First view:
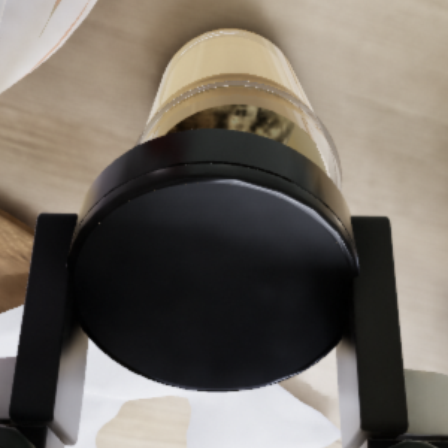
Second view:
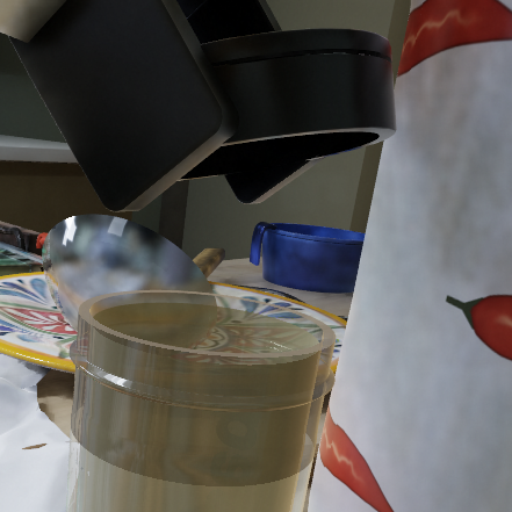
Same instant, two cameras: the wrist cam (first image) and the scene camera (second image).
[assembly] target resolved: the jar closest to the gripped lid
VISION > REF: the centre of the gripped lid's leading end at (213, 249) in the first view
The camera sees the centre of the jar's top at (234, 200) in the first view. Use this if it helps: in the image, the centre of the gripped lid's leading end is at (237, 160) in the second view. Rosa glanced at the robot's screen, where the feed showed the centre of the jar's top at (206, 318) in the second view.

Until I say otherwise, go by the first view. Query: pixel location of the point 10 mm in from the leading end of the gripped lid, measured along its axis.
(211, 286)

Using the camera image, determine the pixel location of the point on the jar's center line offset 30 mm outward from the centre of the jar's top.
(238, 258)

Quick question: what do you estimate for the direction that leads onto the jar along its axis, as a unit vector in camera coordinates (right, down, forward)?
[0.04, -0.42, 0.91]

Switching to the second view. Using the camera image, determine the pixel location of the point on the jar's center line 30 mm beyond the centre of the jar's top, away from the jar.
(229, 137)

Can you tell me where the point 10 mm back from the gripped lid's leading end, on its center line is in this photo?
(231, 96)

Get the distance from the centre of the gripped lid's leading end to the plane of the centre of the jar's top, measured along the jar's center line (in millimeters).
27 mm

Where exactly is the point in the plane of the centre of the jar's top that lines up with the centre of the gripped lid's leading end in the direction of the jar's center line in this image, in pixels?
(216, 314)

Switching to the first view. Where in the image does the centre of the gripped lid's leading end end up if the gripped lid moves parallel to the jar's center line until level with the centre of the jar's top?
(214, 199)

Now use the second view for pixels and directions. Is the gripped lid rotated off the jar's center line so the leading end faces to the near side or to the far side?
near side

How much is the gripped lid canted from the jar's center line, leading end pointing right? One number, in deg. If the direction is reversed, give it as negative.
13

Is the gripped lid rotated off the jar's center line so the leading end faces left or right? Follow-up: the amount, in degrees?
right, 13°

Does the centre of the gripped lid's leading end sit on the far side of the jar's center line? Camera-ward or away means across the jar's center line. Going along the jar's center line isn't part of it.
yes
